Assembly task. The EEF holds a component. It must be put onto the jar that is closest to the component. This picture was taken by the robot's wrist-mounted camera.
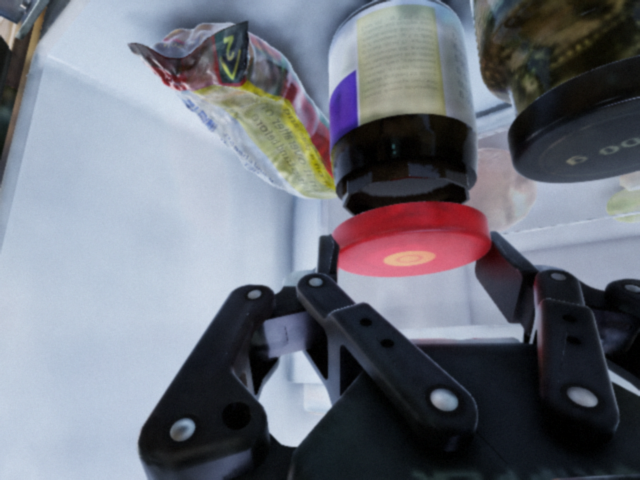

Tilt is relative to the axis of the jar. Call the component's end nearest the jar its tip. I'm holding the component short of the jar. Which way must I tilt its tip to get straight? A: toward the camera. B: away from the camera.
A
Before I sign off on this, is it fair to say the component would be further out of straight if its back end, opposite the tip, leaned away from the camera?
No
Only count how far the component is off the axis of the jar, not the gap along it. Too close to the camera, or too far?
Too close.
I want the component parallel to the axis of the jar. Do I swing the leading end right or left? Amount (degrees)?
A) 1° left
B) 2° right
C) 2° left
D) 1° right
B
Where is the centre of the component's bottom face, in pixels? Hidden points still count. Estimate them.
(406, 234)
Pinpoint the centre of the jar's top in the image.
(404, 203)
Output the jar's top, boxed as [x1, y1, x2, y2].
[343, 176, 469, 222]
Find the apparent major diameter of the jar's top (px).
127 px
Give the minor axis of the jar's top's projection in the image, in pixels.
45 px
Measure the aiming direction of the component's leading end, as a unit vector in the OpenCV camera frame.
[-0.03, -0.94, 0.34]
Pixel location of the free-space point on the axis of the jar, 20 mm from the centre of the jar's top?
(407, 244)
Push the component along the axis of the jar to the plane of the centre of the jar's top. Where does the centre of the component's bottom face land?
(403, 194)
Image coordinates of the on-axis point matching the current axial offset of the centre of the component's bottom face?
(407, 240)
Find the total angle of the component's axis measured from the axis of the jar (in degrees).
4°
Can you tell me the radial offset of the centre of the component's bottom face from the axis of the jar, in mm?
11 mm
